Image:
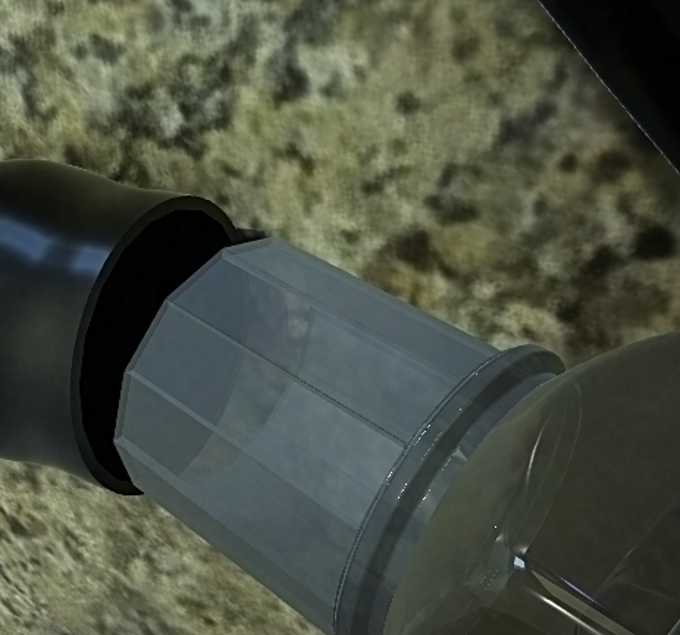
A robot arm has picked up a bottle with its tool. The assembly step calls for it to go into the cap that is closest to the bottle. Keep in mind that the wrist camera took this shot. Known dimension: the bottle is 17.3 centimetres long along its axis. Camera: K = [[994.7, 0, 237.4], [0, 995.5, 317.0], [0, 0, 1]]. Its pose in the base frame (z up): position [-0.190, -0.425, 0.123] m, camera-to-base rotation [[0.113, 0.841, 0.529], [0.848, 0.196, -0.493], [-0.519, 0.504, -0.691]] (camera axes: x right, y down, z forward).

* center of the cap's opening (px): x=171, y=347
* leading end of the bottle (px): x=223, y=369
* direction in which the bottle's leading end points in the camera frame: [-0.72, -0.42, 0.55]
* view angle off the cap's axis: 58 degrees
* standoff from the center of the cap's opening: 11.8 mm
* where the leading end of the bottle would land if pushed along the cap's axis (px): x=156, y=350
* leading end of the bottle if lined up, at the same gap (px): x=237, y=365
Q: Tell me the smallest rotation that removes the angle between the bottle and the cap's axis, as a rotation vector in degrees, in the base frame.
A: [-13, 0, 8]
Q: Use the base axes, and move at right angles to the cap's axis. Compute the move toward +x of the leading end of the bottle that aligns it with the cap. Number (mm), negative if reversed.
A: 1.6
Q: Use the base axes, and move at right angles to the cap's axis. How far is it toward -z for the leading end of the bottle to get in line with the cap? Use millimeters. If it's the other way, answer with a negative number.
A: 3.5
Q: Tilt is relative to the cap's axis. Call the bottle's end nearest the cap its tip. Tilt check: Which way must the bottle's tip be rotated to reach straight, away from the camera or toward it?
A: The tip must be rotated 5° toward the camera.
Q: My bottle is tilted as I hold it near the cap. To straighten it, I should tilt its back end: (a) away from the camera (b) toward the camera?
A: a
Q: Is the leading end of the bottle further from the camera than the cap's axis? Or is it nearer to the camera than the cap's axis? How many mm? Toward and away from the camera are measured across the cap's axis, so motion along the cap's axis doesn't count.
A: 3.7 mm nearer
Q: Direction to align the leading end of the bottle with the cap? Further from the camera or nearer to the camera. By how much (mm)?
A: 3.7 mm further
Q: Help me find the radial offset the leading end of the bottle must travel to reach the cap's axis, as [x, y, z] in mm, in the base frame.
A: [1.6, 0.0, -3.5]
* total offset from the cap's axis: 3.8 mm
